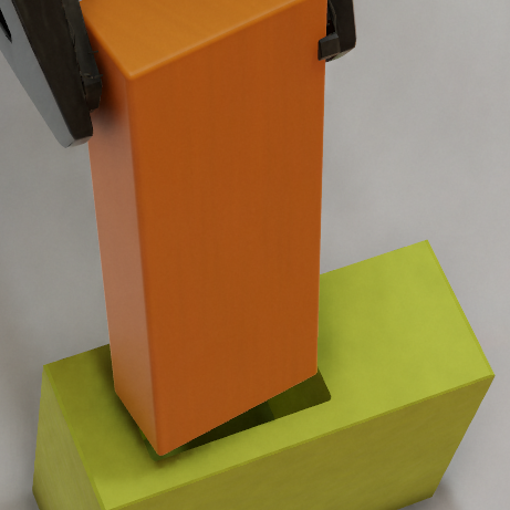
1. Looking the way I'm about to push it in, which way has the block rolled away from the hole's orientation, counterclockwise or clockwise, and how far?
Counterclockwise, 8°.

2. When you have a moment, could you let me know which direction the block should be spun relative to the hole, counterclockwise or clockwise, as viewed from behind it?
Clockwise

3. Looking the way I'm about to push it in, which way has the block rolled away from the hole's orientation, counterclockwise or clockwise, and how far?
Counterclockwise, 8°.

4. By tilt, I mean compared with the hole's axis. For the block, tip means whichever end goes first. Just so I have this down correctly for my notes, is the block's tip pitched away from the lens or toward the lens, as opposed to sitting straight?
Toward

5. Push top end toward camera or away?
toward

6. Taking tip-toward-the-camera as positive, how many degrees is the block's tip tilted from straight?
7 degrees

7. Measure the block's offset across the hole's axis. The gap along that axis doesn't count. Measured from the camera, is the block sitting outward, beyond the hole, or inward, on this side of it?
Inward

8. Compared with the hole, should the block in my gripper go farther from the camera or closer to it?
It should go farther from the camera.

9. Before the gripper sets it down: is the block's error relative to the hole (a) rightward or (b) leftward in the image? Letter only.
b

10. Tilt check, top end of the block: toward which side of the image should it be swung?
Right

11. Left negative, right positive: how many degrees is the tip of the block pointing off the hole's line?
9°
